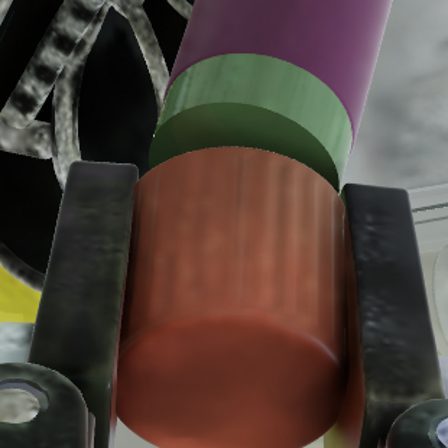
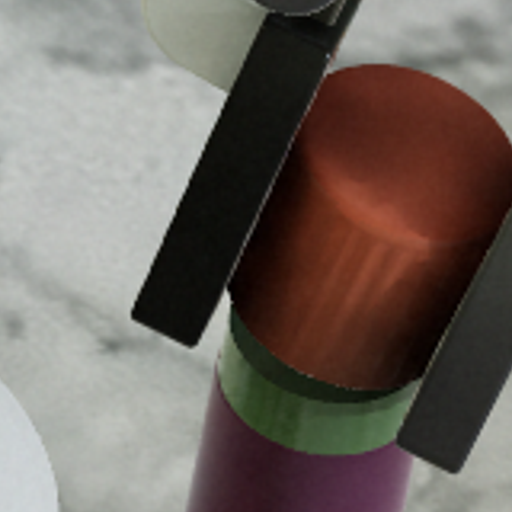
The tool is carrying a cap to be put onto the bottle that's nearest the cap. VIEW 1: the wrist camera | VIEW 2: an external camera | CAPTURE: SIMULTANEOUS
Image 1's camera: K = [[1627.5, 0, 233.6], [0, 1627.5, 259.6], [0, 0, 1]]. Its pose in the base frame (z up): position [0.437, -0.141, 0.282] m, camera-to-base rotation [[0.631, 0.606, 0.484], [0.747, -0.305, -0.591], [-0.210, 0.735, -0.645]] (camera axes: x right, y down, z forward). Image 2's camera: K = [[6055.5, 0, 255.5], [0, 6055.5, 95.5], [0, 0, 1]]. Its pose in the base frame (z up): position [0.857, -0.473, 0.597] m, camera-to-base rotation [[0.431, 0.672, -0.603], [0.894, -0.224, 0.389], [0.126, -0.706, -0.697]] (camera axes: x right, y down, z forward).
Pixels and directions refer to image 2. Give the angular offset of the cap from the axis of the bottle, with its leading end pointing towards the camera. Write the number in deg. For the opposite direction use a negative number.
0
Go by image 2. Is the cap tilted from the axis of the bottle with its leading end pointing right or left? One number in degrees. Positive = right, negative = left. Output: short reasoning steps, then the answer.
Leading end at (339, 296)
20 mm back along its center line: (403, 163)
If it were straight, that would be at (367, 153)
The difference has a component of 37.1 px right
At about 10.46 px/mm, that's 37.1 / 10.46 = 3.5 mm
Its tail end leans asin(3.5 / 20) = 10° that way, so its leading end points left
Answer: -10
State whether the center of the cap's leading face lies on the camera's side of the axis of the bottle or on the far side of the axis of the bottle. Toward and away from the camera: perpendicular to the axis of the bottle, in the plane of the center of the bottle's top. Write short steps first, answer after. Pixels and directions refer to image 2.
Image 2: leading end at (339, 296), bottle at (331, 325)
Image 1: leading end at (234, 228), bottle at (242, 175)
Let g be the gap along the axis, d the offset away from image 2's camera, and s the offset to the right in image 2
s ≈ 0.2 mm
In image 2 it looks 3.0 mm out along the axis: 0.69 g + 0.72 d = 3.0
In image 1 it looks 5.5 mm out along the axis: 0.73 g - 0.65 d - 0.2 s = 5.5
Solving: g = 6.1 mm, d = -1.7 mm
Answer: Camera's side
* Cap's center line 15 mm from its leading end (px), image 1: (228, 340)
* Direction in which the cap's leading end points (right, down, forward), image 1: [0.03, -0.74, 0.67]
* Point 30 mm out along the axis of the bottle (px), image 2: (373, 111)
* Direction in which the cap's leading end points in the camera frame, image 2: [-0.30, 0.66, 0.69]
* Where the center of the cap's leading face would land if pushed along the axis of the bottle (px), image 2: (331, 338)
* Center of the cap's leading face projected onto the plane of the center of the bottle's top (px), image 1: (246, 187)
